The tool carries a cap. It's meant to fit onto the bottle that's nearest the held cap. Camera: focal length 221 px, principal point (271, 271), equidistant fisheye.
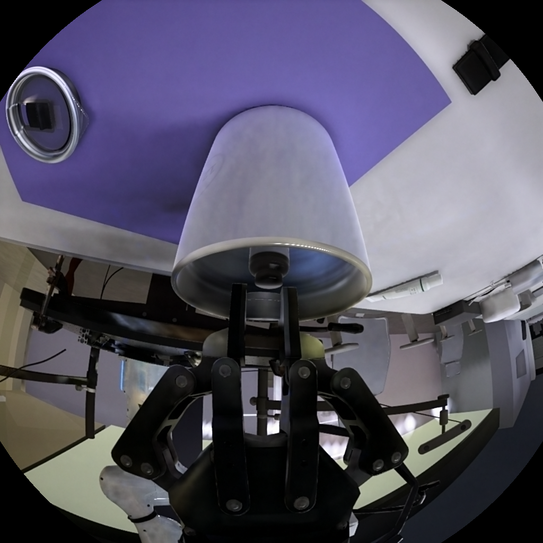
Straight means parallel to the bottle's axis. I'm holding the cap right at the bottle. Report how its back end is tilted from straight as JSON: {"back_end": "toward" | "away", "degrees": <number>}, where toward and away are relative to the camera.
{"back_end": "away", "degrees": 11}

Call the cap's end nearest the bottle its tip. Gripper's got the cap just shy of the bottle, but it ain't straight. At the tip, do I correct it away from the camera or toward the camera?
Away

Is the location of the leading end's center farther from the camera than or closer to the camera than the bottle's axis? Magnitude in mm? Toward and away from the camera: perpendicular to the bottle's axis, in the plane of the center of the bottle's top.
0.2 mm farther
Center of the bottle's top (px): (268, 283)
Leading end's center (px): (263, 295)
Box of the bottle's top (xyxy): [254, 277, 282, 288]
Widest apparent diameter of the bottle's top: 28 px
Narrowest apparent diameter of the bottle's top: 12 px
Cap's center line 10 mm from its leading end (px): (263, 313)
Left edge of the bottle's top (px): (254, 283)
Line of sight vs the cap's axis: 80°
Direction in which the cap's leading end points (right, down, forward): [0.02, -0.96, 0.28]
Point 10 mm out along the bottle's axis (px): (268, 299)
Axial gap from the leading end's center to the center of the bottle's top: 7.4 mm
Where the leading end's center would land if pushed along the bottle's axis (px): (264, 283)
